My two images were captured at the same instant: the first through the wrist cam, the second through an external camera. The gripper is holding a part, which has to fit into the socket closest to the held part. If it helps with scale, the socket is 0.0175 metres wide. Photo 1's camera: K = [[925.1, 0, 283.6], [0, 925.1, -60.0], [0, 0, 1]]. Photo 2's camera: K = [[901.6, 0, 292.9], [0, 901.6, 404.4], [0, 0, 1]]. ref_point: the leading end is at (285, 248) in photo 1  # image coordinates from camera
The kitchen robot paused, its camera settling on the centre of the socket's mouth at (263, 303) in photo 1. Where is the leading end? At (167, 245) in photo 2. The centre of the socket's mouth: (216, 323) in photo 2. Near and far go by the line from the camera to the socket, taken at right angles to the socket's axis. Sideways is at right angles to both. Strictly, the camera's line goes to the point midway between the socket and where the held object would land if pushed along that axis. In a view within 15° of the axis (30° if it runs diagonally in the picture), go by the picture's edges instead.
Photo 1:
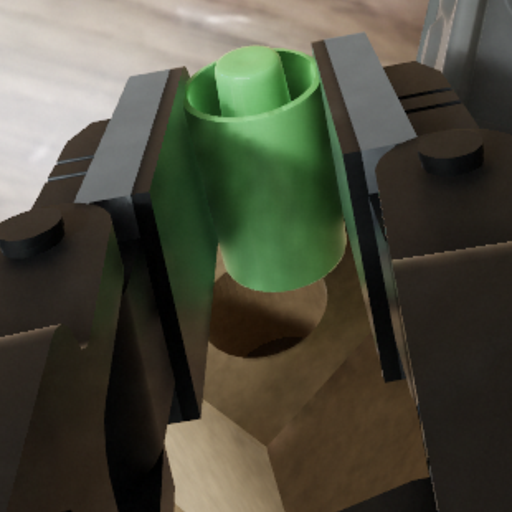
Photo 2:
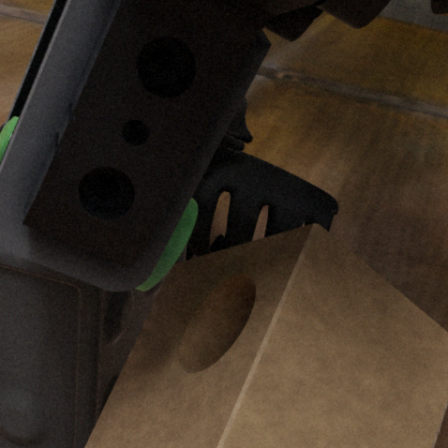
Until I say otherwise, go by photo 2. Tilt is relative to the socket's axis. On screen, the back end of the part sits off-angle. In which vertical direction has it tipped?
Down
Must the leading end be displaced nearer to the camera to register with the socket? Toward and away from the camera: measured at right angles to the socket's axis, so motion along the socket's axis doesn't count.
yes
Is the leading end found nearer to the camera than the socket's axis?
no
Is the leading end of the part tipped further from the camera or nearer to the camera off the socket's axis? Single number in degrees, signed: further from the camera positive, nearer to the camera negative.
-3
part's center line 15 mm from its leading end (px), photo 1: (264, 147)
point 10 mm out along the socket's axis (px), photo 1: (248, 247)
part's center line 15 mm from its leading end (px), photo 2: (78, 189)
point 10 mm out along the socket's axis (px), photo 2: (164, 287)
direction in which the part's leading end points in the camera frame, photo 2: [0.76, 0.44, 0.48]
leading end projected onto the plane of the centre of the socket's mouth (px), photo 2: (227, 289)
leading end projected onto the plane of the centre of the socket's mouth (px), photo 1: (302, 318)
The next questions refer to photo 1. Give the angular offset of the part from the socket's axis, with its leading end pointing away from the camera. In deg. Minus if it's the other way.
-4
